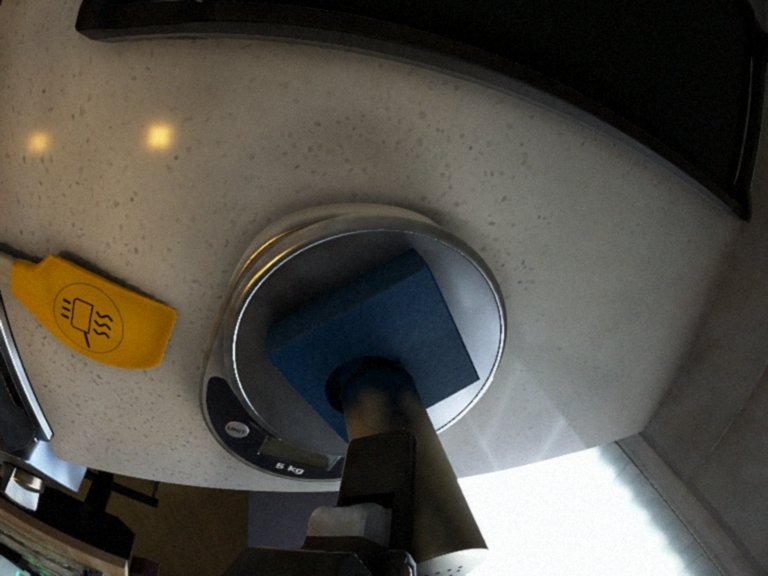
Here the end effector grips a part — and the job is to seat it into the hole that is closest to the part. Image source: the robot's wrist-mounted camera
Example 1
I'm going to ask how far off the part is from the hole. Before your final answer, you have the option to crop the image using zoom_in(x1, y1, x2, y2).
zoom_in(190, 216, 550, 576)
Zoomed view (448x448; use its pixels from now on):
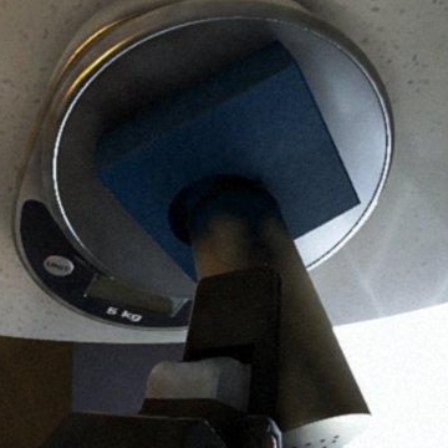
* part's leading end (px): (234, 221)
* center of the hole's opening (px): (218, 214)
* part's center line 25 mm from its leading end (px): (250, 274)
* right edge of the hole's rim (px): (266, 200)
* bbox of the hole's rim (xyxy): [167, 173, 266, 249]
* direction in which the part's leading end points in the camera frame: [-0.21, -0.41, 0.89]
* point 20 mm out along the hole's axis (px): (229, 255)
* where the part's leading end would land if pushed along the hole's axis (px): (232, 215)
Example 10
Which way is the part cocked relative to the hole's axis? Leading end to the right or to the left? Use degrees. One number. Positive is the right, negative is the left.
0
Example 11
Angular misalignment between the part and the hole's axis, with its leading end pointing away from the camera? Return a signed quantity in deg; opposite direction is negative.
1
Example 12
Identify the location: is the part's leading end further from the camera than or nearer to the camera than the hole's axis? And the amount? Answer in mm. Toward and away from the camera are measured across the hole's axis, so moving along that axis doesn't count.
2.5 mm further
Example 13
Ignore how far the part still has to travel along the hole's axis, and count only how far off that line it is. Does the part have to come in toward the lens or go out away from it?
in
